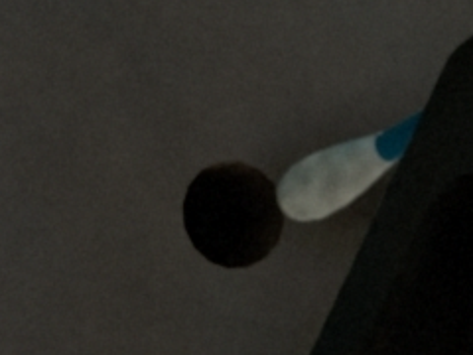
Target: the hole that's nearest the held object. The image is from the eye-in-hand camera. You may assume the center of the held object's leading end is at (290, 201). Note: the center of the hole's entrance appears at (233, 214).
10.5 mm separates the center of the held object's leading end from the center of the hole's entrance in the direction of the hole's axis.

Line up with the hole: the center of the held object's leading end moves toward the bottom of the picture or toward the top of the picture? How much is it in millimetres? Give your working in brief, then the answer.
Leading end at (290, 201), hole at (233, 214)
Gap along the axis ≈ 10.5 mm
Pushed straight in, it lands at (238, 219)
Its miss has a component of 6.0 px toward the bottom of the picture
Scale that way ≈ 11.94 px/mm
Offset = 6.0 / 11.94 = 0.5 mm
Final answer: up, 0.5 mm
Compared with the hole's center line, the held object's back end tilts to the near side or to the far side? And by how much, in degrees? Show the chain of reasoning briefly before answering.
If it were straight, the held object would be seen about 26° from end-on
It's seen about 35° from end-on
Its back end leans 35 - 26 = 9° to the far side, so its leading end points to the near side
Final answer: far side, 9 deg
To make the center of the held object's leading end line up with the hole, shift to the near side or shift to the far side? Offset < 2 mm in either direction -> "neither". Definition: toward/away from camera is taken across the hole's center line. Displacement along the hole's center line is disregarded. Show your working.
Leading end at (290, 201), hole at (233, 214)
Gap along the axis ≈ 10.5 mm
Pushed straight in, it lands at (238, 219)
Its miss has a component of 3.0 px to the far side
Scale that way ≈ 10.93 px/mm
Offset = 3.0 / 10.93 = 0.3 mm
Final answer: neither
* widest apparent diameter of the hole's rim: 110 px
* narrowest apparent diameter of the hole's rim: 99 px
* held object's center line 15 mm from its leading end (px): (391, 144)
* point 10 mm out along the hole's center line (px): (282, 197)
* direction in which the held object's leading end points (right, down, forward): [-0.55, 0.32, 0.77]
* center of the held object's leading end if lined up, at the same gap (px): (285, 196)
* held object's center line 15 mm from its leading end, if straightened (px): (373, 173)
